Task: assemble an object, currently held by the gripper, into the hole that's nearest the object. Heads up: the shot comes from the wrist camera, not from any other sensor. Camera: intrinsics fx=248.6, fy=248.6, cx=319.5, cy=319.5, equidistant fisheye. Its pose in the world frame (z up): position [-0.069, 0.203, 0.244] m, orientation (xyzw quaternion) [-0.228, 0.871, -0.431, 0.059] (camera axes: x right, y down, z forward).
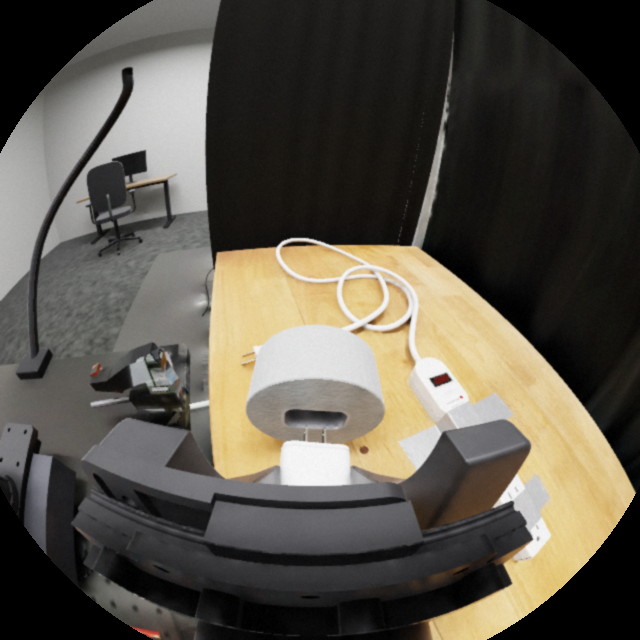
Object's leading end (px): x=314, y=428
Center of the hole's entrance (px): x=315, y=420
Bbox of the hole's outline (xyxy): [284, 409, 346, 429]
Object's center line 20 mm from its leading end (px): x=314, y=455
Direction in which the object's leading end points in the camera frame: [-0.01, -0.64, 0.76]
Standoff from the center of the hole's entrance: 10 mm
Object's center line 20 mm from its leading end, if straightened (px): x=314, y=454
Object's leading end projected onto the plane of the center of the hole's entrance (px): x=315, y=415
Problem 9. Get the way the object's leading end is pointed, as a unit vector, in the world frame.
[0.46, -0.89, 0.03]
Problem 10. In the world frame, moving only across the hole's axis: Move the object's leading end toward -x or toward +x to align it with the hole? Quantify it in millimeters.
1 mm -x
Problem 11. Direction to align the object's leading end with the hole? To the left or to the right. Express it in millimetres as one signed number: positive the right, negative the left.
0
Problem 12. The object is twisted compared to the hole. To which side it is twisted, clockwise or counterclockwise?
Clockwise
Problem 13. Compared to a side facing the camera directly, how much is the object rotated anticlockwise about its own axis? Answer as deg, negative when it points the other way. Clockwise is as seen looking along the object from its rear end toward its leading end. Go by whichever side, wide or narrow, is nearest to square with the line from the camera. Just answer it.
-13.6
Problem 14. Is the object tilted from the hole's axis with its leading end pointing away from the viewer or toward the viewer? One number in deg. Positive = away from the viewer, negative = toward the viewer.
-1.5
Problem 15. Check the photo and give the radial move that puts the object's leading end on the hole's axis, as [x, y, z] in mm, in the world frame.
[-0.6, -0.3, -7.8]
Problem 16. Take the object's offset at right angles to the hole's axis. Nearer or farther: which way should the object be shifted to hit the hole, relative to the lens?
Farther
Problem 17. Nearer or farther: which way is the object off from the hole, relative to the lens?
Nearer
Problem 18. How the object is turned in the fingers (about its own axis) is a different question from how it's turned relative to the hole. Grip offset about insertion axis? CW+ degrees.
+13.5°
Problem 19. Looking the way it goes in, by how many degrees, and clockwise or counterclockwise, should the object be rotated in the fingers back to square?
It should be rotated 13.5° counterclockwise back to square.
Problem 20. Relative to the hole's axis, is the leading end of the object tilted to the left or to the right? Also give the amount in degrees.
0.3° left
